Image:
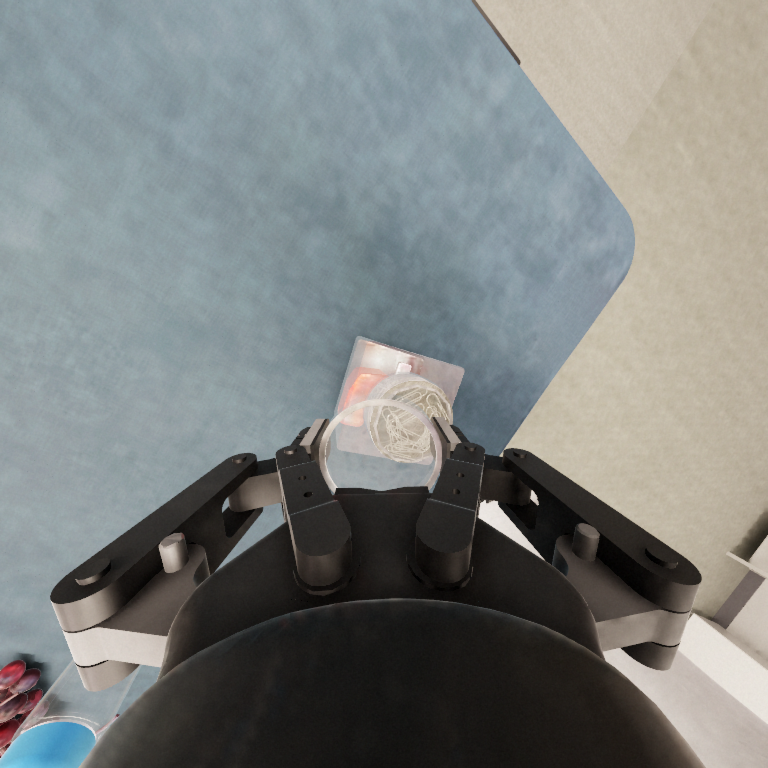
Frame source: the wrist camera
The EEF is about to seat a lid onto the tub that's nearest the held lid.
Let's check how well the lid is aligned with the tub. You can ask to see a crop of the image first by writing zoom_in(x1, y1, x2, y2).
zoom_in(230, 310, 540, 620)
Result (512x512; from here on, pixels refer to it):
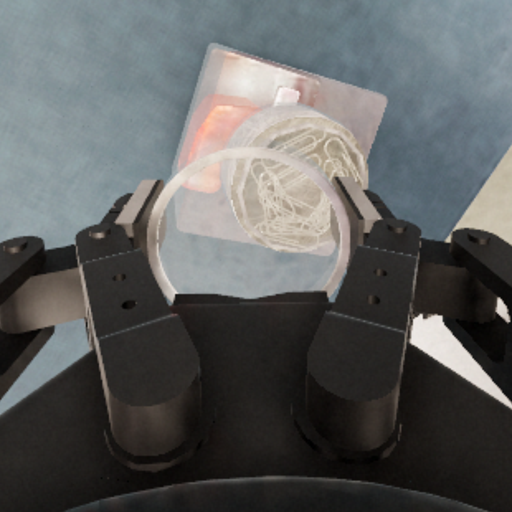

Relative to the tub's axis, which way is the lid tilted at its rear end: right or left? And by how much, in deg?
Left, 11°

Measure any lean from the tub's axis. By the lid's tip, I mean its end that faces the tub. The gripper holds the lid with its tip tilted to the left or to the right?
The tip is tilted to the right.

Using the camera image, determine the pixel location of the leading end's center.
(249, 227)

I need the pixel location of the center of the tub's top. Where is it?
(305, 190)

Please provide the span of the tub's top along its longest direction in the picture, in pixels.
135 px

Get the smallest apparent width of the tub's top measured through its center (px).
119 px

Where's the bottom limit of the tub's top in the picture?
(303, 252)

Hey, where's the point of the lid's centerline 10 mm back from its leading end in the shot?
(249, 242)

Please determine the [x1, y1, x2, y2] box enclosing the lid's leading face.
[155, 137, 341, 308]

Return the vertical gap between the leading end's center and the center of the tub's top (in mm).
26.8 mm

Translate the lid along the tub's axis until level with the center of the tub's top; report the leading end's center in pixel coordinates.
(234, 196)
